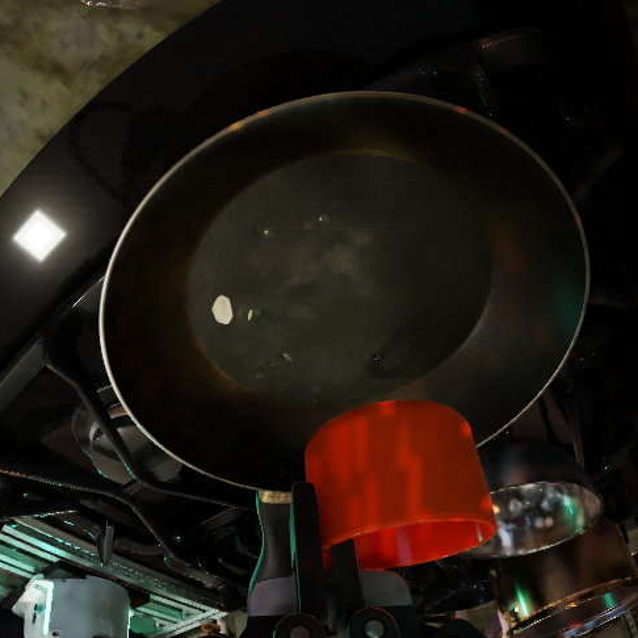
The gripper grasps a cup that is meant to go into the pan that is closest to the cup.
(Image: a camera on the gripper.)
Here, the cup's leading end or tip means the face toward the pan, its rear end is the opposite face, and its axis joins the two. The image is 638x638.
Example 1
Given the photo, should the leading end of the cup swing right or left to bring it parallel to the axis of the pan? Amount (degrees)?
6 degrees left
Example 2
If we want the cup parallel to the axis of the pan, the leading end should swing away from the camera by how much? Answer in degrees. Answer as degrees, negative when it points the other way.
12
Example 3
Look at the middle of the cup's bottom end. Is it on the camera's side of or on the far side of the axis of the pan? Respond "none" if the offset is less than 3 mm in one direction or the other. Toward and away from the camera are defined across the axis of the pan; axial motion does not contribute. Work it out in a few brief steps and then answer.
Leading end at (386, 437), pan at (359, 350)
Gap along the axis ≈ 55.1 mm
Pushed straight in, it lands at (351, 330)
Its miss has a component of 21.4 px towards the camera
Scale that way ≈ 1.94 px/mm
Offset = 21.4 / 1.94 = 11.0 mm
Answer: Camera's side
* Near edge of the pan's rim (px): (275, 112)
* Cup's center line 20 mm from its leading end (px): (397, 498)
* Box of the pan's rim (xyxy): [105, 98, 581, 492]
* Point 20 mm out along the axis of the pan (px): (370, 383)
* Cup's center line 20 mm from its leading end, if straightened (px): (402, 490)
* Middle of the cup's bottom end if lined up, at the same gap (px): (393, 457)
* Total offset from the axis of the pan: 11.0 mm
